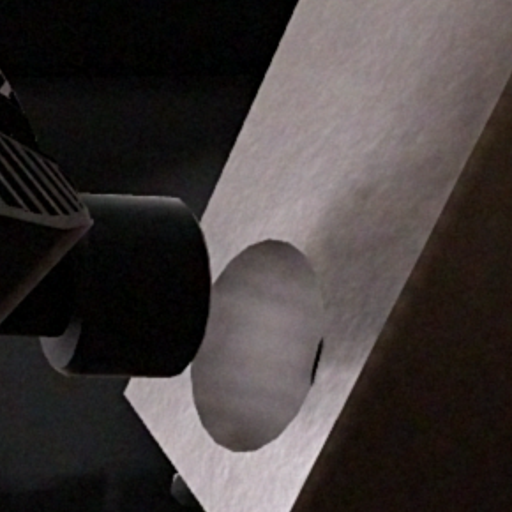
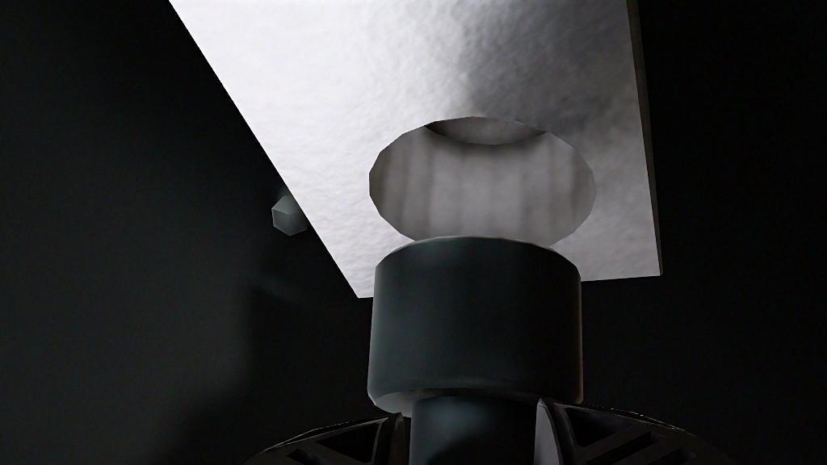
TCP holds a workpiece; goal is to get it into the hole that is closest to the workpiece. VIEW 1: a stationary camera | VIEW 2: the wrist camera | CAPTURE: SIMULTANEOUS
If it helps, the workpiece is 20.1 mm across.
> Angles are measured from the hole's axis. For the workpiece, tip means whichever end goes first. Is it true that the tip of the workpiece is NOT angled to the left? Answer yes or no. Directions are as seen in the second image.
no

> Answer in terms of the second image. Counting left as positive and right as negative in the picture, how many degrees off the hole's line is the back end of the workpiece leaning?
-2°

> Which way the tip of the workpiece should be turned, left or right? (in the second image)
It should be turned to the right.

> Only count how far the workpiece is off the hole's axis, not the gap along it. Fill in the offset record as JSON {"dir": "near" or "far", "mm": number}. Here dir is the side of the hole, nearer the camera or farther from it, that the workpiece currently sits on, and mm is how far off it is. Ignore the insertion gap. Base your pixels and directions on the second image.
{"dir": "near", "mm": 5}

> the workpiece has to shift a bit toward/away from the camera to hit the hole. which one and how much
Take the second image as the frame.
away, 5 mm

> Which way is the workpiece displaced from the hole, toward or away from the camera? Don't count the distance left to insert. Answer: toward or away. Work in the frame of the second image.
toward

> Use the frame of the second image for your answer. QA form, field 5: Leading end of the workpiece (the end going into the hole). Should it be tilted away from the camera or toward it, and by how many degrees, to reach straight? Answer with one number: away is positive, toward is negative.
14°

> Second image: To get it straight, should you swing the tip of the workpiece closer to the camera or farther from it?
farther

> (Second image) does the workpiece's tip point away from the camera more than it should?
no
